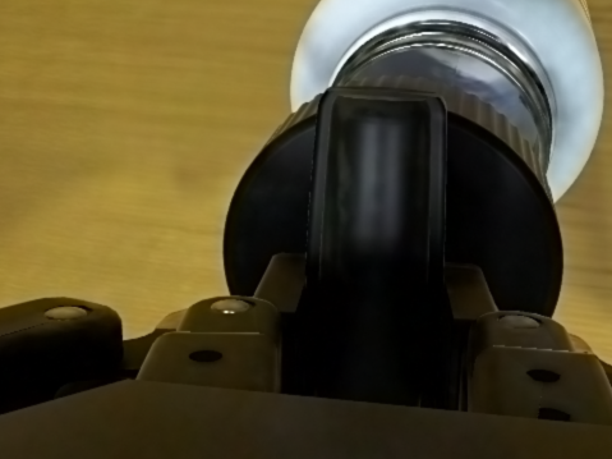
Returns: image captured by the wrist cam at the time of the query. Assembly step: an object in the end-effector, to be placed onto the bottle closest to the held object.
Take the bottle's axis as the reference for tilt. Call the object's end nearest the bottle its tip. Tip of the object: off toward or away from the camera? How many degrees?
Away, 5°
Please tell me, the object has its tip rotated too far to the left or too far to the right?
Too far to the left.
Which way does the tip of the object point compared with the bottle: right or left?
Left
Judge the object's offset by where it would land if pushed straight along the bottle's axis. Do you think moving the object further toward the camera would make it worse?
No
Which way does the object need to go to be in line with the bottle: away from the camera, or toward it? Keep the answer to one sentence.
It needs to go toward the camera.
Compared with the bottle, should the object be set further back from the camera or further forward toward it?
Further forward
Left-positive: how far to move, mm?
-2.5 mm
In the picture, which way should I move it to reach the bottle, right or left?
right
